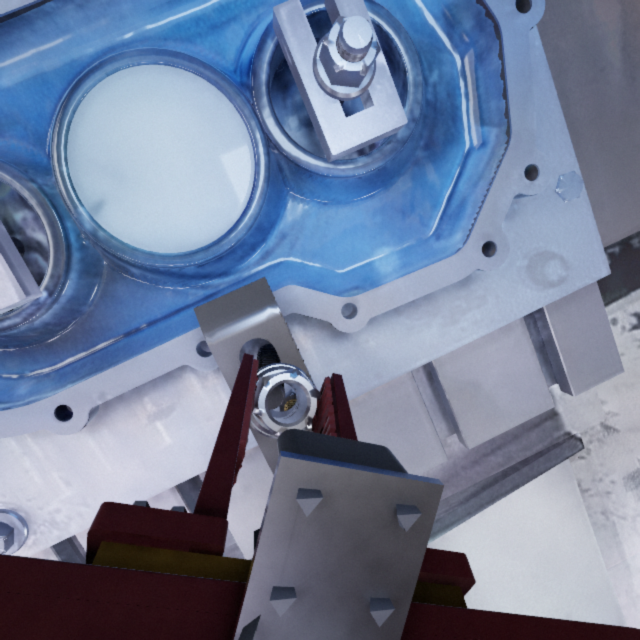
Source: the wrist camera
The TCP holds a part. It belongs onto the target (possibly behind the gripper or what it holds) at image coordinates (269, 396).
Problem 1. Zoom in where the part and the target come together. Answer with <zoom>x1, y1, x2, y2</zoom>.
<zoom>230, 330, 360, 460</zoom>
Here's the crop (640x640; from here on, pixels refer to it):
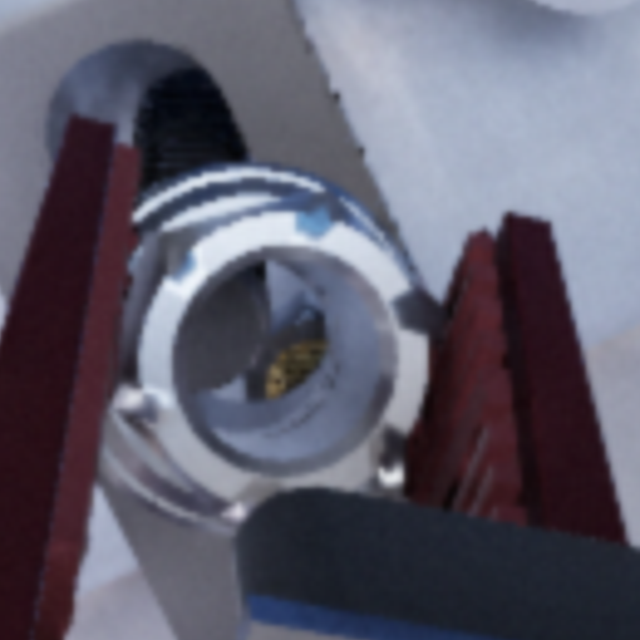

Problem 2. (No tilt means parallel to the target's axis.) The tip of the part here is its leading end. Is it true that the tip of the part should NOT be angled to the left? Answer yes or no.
yes

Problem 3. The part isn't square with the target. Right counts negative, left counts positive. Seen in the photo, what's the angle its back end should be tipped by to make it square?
7°

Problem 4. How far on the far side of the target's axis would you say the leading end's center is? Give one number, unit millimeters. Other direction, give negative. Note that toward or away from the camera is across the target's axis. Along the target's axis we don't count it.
-2.0

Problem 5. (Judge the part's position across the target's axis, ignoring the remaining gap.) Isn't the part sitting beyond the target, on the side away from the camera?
No

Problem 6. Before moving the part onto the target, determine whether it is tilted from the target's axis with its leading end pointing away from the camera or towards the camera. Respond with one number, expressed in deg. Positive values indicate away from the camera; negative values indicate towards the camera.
16

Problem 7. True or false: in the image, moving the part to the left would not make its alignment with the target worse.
True

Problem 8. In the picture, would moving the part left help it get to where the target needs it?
Yes
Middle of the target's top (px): (193, 328)
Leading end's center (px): (243, 344)
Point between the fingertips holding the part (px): (280, 279)
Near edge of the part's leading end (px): (227, 163)
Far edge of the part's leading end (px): (259, 529)
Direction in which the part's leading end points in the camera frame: [-0.23, 0.14, 0.96]
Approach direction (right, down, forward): [-0.13, -0.14, 0.98]
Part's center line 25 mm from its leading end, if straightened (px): (252, 454)
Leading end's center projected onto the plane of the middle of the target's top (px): (239, 305)
